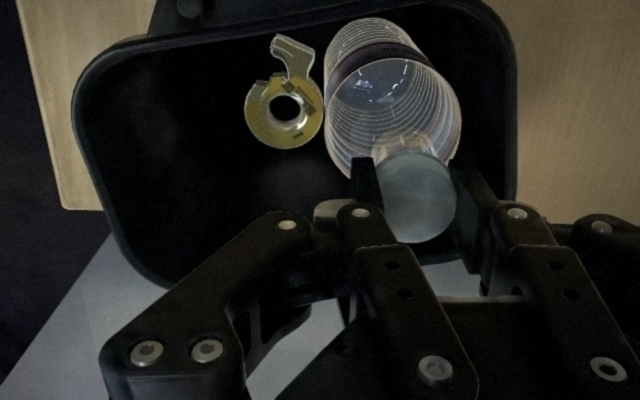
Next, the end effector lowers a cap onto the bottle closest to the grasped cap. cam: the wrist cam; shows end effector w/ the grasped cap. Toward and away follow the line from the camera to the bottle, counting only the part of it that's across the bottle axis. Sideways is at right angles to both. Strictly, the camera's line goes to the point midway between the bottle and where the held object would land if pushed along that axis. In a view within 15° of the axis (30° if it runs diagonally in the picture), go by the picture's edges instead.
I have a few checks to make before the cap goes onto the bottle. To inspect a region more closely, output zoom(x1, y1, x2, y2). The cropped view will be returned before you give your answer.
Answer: zoom(340, 90, 510, 260)
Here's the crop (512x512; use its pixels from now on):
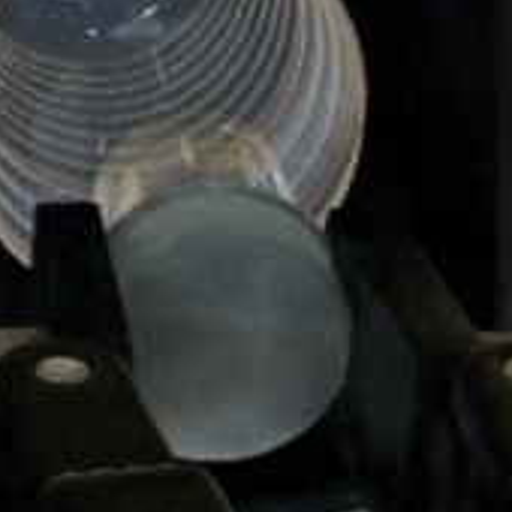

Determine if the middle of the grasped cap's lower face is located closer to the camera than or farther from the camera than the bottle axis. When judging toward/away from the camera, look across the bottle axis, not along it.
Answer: Closer
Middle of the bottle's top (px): [201, 239]
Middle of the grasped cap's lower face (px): [207, 303]
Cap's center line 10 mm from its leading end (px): [221, 346]
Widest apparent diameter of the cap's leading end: 268 px
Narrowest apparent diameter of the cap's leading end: 232 px
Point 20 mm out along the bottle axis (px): [226, 309]
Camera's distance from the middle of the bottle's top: 20.1 cm

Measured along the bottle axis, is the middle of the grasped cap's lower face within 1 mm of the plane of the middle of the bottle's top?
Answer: No
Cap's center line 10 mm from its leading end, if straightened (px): [221, 345]
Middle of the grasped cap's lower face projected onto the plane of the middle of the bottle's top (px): [174, 202]
